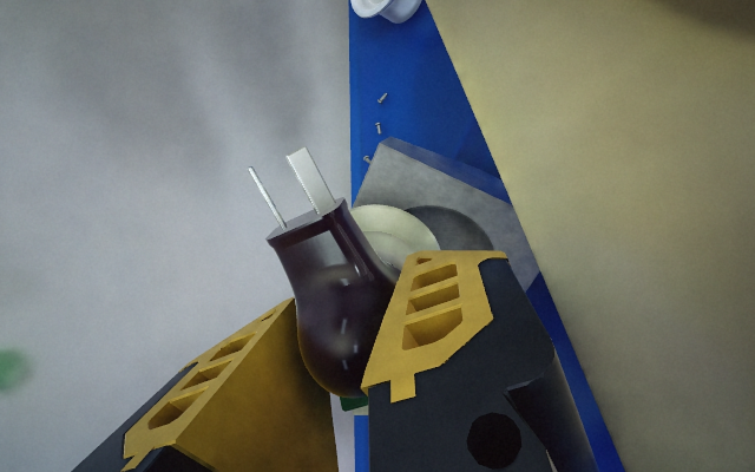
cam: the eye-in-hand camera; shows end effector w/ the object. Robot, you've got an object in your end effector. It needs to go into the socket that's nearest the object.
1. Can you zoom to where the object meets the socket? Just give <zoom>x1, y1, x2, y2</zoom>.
<zoom>140, 72, 540, 472</zoom>
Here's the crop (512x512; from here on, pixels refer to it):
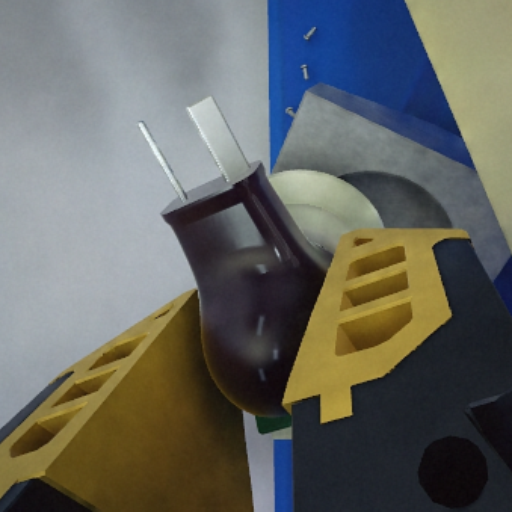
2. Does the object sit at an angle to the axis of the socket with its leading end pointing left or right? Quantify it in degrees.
5° left
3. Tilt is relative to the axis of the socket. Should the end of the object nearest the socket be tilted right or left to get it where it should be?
right
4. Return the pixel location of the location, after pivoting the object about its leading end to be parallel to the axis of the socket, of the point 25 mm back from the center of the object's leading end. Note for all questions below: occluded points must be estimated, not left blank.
(284, 288)
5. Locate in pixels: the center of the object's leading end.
(304, 247)
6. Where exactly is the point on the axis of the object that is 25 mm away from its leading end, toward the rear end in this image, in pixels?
(292, 292)
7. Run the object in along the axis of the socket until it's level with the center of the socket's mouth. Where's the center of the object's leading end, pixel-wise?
(307, 241)
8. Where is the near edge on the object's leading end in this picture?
(327, 172)
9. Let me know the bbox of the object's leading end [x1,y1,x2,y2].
[223, 169, 387, 317]
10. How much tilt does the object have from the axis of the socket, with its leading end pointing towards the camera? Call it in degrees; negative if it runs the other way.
1
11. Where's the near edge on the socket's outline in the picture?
(398, 175)
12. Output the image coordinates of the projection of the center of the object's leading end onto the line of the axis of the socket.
(369, 257)
